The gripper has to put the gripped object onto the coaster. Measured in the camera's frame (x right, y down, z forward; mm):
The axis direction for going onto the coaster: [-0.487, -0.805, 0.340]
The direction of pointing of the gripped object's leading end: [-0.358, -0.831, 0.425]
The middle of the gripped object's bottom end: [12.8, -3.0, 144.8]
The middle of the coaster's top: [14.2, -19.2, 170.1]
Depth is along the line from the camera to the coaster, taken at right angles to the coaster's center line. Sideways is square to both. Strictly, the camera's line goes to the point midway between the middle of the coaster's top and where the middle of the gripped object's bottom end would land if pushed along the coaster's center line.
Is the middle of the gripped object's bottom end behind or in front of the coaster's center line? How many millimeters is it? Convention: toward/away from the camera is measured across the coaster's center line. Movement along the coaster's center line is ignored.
20.3 mm in front
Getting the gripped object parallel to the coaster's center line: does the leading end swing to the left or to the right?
left
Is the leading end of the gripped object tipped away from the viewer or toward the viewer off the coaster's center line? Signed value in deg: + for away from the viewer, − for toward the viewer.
6
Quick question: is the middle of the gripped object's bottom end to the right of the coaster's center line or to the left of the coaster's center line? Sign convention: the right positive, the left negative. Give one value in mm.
-7.3
